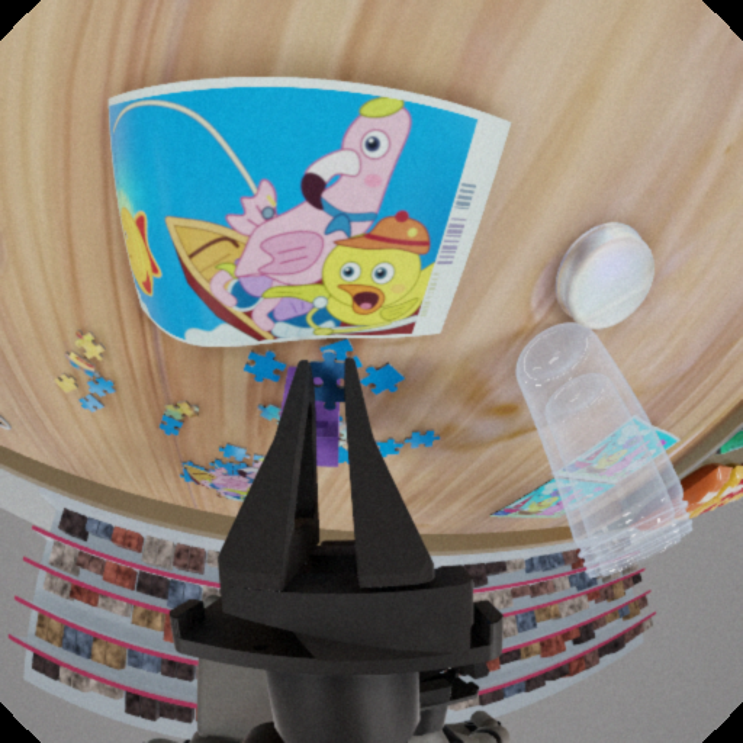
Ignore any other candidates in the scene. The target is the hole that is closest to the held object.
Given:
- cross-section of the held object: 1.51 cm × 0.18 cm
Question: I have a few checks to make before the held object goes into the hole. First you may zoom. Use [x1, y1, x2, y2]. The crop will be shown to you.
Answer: [260, 320, 410, 470]
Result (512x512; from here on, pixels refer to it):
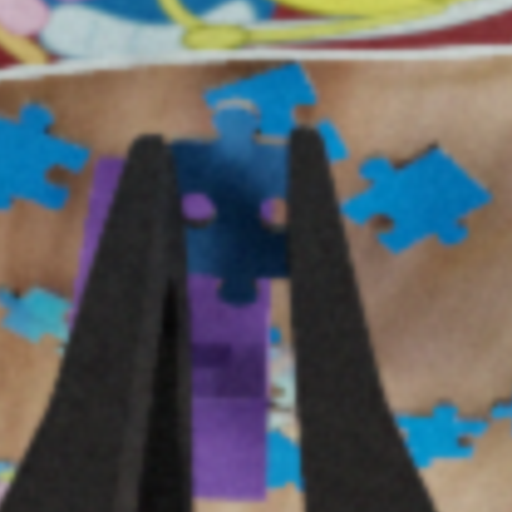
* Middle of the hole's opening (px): (166, 354)
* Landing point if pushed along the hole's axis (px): (239, 357)
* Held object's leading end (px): (238, 301)
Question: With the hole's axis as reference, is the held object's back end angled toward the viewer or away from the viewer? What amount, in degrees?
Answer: 9 deg away
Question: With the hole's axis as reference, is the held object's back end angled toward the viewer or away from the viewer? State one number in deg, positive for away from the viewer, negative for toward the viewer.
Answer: +9
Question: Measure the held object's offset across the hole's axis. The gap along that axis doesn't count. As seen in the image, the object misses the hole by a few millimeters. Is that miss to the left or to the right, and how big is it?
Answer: To the right, 9.8 mm
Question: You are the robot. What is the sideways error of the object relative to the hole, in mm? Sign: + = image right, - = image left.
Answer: +9.8 mm
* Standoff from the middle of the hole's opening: 12.1 mm
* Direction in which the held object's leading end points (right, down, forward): [-0.07, 0.80, 0.60]
